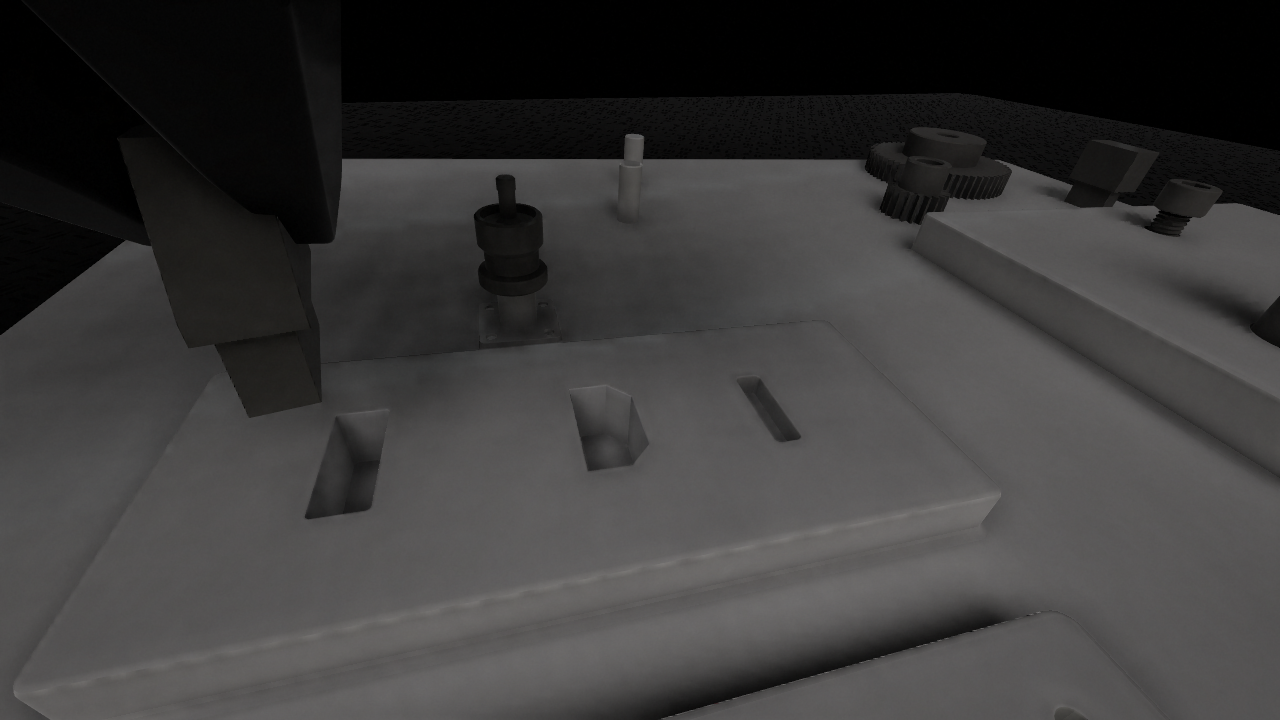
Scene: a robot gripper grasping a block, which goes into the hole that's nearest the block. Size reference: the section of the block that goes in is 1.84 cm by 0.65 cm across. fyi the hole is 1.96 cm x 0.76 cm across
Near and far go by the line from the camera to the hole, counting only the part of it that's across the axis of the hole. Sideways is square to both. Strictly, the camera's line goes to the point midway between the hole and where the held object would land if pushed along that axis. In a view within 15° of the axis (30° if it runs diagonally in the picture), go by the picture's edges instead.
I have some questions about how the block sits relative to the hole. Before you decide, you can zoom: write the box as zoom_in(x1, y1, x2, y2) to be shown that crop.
zoom_in(100, 40, 730, 670)
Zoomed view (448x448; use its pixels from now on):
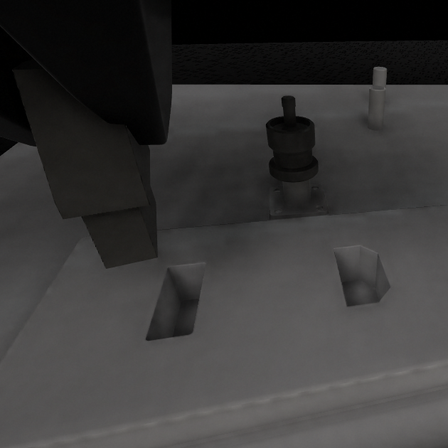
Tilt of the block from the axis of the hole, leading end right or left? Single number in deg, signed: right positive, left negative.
-1.2
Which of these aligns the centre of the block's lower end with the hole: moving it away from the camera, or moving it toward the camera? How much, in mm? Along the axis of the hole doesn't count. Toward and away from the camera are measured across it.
0 mm
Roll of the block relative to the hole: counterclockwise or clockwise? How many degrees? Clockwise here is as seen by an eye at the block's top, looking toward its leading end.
Counterclockwise, 13.2°
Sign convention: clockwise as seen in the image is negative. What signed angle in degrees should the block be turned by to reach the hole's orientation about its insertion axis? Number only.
-13.2
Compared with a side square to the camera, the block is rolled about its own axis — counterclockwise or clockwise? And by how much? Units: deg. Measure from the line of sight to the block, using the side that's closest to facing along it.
Clockwise, 10.2°
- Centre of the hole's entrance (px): (179, 296)
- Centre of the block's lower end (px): (134, 231)
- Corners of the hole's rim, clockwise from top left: (168, 266), (206, 262), (192, 333), (144, 340)
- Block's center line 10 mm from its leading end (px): (112, 175)
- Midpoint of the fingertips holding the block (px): (103, 126)
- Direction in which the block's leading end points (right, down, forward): [-0.06, 0.84, 0.55]
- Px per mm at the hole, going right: 5.9
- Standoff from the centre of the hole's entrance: 17 mm
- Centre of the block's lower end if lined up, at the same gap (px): (152, 225)
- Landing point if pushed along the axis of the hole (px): (164, 303)
